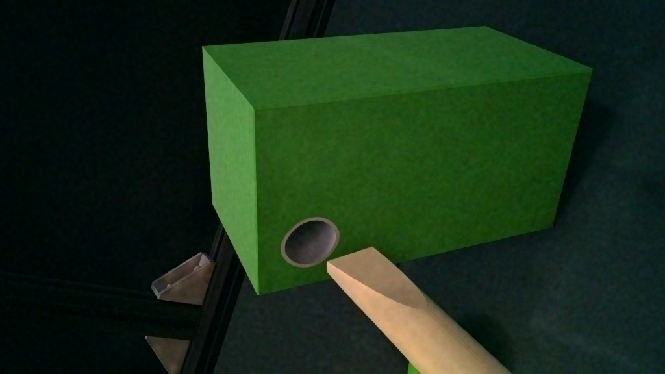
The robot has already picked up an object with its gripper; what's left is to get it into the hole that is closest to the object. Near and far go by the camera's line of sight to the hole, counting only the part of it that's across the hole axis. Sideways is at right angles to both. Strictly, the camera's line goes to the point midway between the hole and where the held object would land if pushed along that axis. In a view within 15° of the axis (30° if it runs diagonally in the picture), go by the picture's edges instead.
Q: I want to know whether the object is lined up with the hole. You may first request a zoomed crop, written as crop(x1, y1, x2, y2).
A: crop(230, 84, 520, 374)
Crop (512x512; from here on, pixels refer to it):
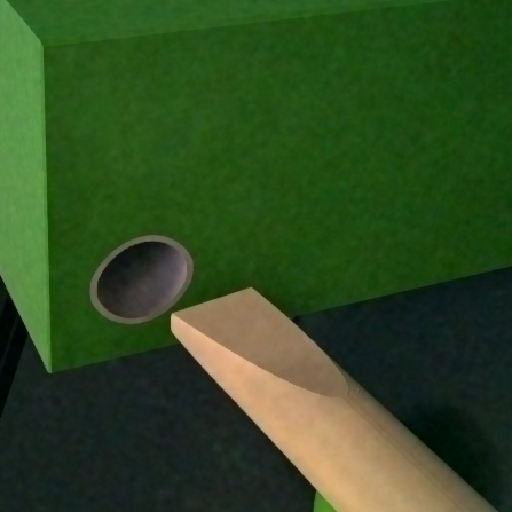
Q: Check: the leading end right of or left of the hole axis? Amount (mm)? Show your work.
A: Leading end at [210, 307], hole at [142, 280]
Gap along the axis ≈ 13.3 mm
Pushed straight in, it lands at [173, 258]
Its miss has a component of 37.4 px right
Scale that way ≈ 6.75 px/mm
Offset = 37.4 / 6.75 = 5.5 mm
Final answer: 5.5 mm right
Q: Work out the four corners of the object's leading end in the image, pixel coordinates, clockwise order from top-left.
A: [168, 310], [250, 284], [249, 304], [168, 331]
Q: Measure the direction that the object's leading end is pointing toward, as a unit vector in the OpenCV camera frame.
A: [-0.49, -0.42, 0.76]
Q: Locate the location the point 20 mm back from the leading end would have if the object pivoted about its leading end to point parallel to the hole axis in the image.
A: [278, 396]
